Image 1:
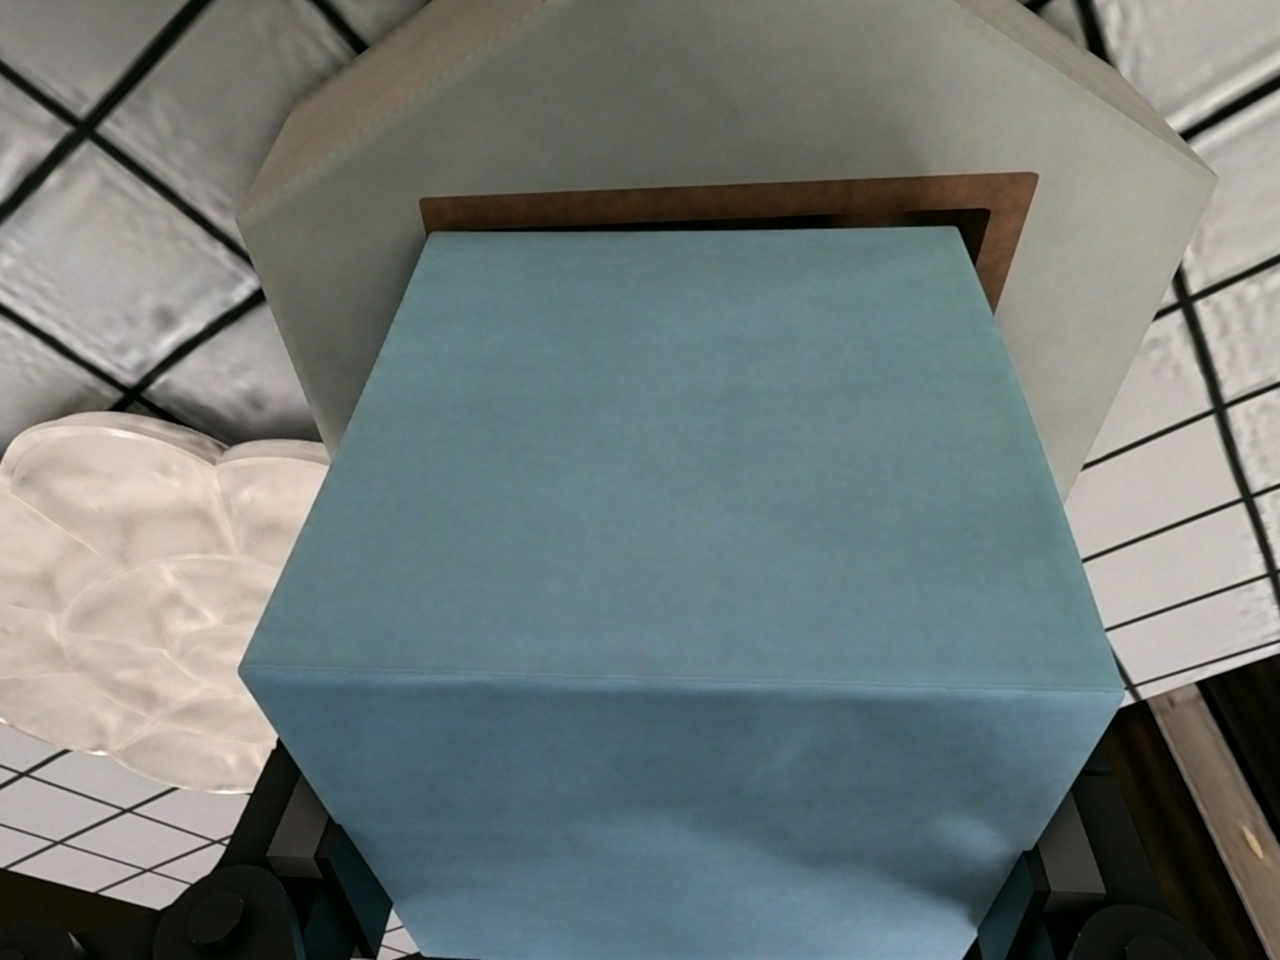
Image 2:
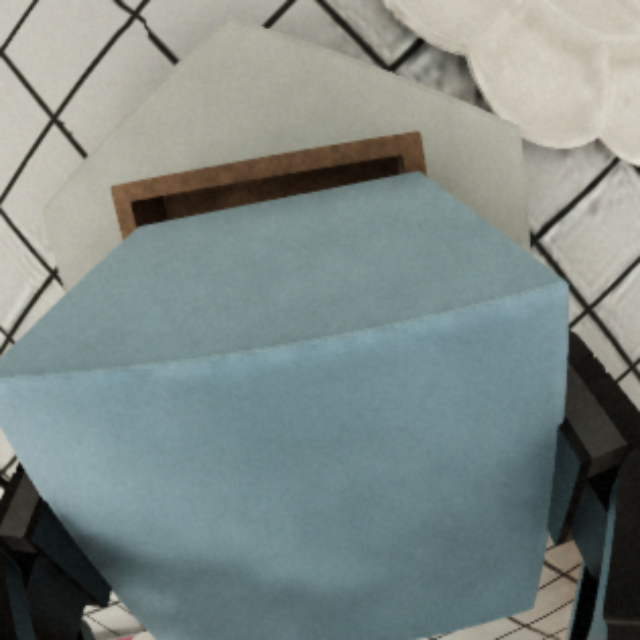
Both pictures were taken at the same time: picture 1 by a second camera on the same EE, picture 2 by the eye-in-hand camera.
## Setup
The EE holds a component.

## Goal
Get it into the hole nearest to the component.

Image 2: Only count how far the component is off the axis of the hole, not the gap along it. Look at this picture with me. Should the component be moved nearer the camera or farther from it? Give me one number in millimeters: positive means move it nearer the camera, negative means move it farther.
+0.7 mm
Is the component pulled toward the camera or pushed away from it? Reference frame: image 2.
pushed
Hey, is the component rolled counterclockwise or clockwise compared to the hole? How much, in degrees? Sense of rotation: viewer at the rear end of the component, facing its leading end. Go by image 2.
Counterclockwise, 1°
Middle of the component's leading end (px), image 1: (689, 423)
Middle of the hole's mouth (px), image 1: (718, 412)
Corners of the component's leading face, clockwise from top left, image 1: (430, 226), (959, 224), (880, 568), (505, 558)
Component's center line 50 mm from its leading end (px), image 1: (678, 689)
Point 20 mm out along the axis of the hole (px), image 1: (729, 499)
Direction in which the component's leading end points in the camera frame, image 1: [0.07, -0.71, 0.71]
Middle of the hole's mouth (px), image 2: (285, 311)
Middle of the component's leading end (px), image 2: (304, 328)
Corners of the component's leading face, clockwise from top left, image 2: (137, 225), (420, 169), (447, 405), (213, 445)
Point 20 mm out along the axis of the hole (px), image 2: (274, 346)
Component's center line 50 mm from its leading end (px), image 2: (308, 460)
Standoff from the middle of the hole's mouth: 5.7 mm
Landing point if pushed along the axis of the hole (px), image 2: (306, 318)
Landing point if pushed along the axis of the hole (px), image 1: (687, 400)
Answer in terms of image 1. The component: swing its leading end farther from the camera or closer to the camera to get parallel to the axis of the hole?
Closer
